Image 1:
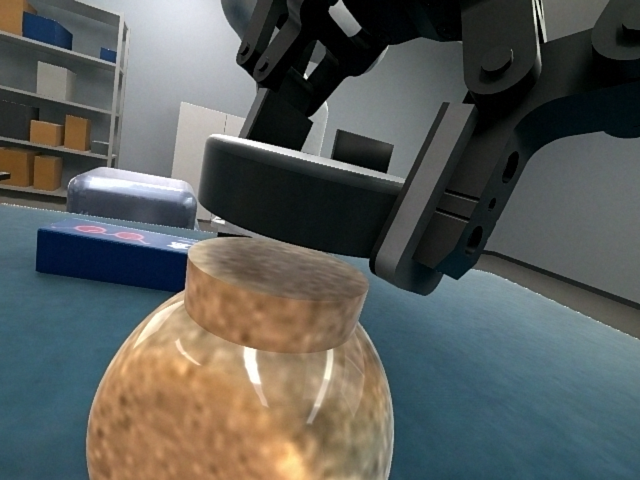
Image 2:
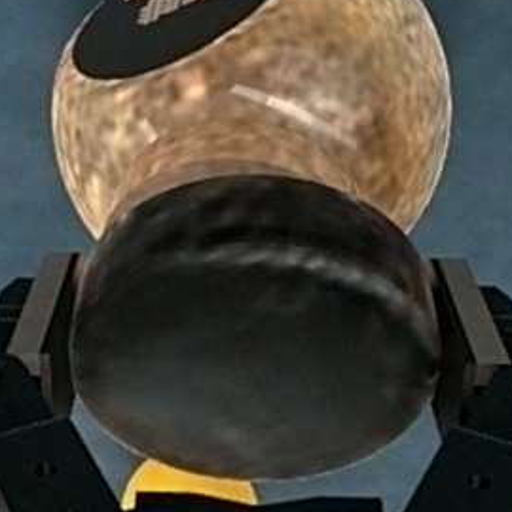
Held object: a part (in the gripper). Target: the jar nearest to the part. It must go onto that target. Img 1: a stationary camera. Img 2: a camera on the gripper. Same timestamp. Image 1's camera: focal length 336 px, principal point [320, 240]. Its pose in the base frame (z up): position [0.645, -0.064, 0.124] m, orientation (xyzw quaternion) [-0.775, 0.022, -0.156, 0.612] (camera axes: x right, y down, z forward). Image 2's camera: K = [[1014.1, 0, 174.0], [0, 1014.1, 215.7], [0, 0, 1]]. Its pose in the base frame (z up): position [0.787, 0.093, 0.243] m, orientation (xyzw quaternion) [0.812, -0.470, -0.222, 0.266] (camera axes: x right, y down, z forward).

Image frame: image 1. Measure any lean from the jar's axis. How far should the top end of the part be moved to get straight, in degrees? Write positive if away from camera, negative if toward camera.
+3.3°

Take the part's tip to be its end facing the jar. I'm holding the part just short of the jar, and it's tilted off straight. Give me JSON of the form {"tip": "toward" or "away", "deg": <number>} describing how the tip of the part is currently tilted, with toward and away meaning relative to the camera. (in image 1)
{"tip": "away", "deg": 3.3}

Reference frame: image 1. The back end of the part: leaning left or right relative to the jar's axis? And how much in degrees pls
right, 1.1°

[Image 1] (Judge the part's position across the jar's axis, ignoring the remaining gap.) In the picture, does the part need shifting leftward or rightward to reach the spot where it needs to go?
It needs shifting leftward.

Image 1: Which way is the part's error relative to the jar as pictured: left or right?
Right
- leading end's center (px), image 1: [312, 217]
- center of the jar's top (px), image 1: [282, 262]
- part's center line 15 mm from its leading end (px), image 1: [324, 167]
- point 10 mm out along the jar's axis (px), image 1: [288, 231]
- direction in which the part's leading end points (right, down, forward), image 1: [-0.24, 0.94, 0.26]
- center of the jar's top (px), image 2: [233, 267]
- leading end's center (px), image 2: [252, 308]
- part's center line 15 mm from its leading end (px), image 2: [252, 371]
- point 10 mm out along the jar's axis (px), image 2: [230, 302]
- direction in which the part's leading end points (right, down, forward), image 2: [0.05, -0.66, 0.75]
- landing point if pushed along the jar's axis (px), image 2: [256, 252]
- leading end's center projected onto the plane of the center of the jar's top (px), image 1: [302, 267]

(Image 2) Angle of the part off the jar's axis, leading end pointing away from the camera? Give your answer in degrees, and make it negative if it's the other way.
-1.1

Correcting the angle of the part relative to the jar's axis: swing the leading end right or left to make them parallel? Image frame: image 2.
right

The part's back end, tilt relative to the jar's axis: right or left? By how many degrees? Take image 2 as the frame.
right, 3.3°
